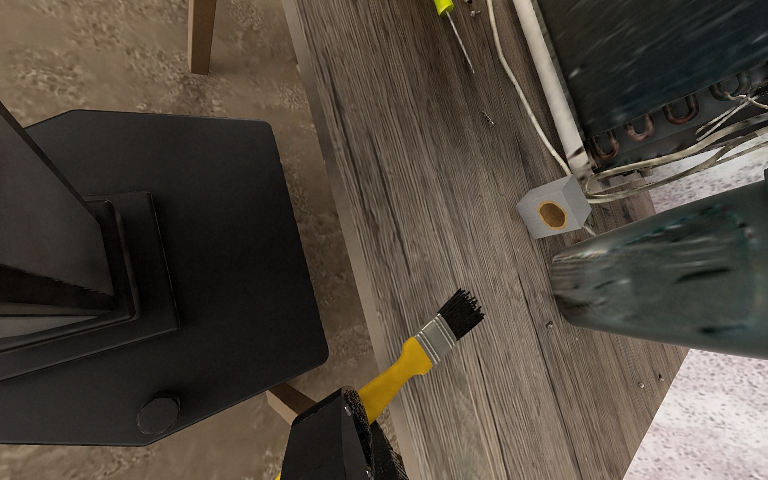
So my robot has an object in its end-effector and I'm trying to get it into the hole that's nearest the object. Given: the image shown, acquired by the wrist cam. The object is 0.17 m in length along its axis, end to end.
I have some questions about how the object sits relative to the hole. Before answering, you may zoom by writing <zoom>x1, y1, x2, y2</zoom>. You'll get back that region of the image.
<zoom>330, 150, 650, 470</zoom>
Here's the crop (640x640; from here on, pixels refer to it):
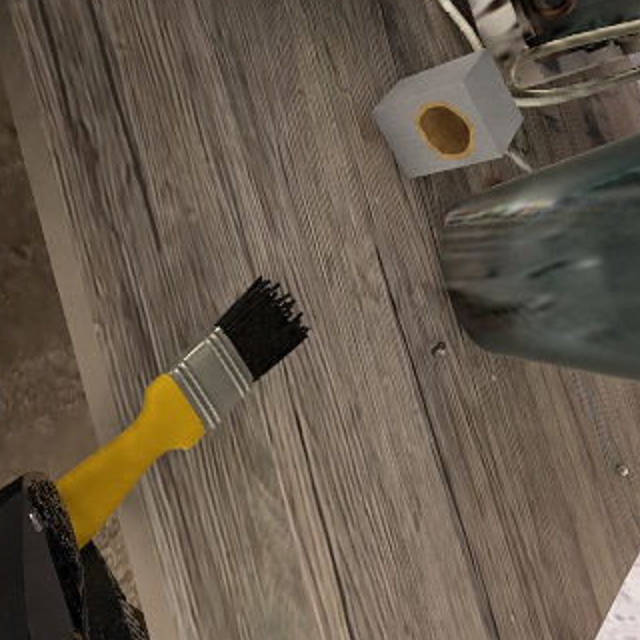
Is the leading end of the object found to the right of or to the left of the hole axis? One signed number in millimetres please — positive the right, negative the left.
-11.0
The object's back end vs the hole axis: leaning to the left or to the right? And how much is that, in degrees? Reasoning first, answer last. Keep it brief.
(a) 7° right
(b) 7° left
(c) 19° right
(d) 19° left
Leading end at (285, 304)
50 mm back along its center line: (197, 389)
If it were straight, that would be at (214, 396)
The difference has a component of 18.4 px to the left
At about 3.06 px/mm, that's 18.4 / 3.06 = 6.0 mm
Its back end leans asin(6.0 / 50) = 7° that way, so its leading end points to the right
Answer: b
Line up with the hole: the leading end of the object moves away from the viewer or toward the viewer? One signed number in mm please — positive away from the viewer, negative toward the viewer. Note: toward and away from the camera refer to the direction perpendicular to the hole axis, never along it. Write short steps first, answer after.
Leading end at (285, 304), hole at (445, 130)
Gap along the axis ≈ 176.0 mm
Pushed straight in, it lands at (436, 107)
Its miss has a component of 15.7 px toward the viewer
Scale that way ≈ 1.64 px/mm
Offset = 15.7 / 1.64 = 9.6 mm
Answer: +9.6
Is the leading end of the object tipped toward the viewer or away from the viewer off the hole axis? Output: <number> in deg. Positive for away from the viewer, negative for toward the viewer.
-7
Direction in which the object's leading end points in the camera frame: [0.74, -0.51, 0.44]
